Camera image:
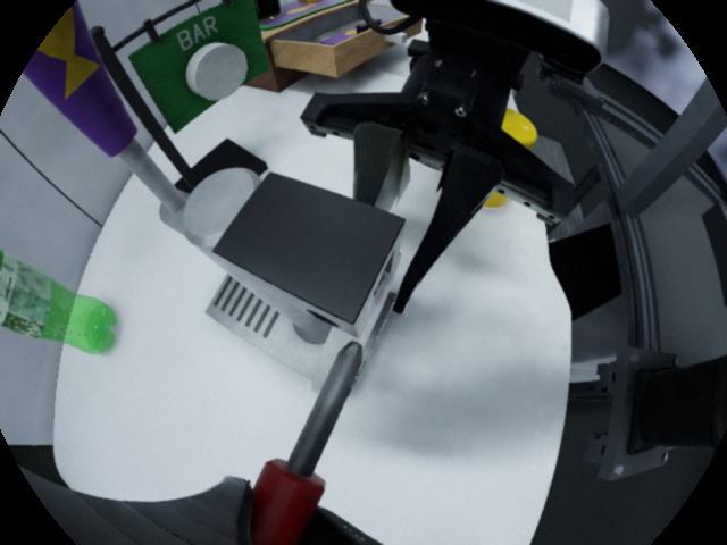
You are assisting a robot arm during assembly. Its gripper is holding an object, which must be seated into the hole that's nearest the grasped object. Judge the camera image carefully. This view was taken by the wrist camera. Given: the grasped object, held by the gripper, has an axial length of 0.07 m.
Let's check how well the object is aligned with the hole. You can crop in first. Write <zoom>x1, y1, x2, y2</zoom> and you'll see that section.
<zoom>280, 280, 450, 450</zoom>
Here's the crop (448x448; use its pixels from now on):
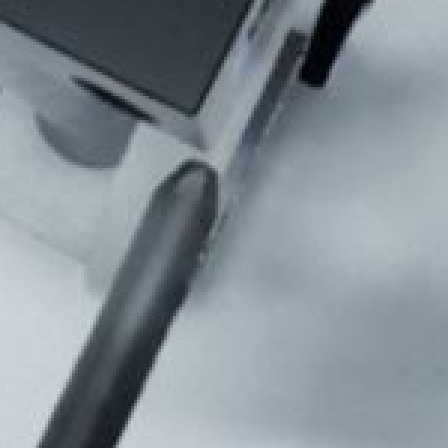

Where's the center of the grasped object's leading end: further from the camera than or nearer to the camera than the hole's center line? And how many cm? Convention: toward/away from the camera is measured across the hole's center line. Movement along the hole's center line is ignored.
Further, 0.29 cm

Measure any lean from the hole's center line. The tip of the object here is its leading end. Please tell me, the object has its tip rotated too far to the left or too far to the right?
Too far to the left.

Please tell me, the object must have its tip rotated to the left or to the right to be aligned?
To the right.

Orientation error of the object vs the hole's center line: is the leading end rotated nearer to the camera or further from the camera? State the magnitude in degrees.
Further, 11°

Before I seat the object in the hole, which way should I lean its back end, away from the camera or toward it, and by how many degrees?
Away from the camera, by 11 degrees.

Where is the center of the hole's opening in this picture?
[116, 97]

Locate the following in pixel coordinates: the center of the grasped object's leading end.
[203, 166]

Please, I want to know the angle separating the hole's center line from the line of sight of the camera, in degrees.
84°

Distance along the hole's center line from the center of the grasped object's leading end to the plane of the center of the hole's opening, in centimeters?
0.17 cm

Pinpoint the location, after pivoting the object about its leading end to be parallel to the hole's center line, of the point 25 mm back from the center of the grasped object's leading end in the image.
[83, 401]

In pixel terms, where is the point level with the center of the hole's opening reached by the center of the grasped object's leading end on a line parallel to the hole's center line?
[211, 150]
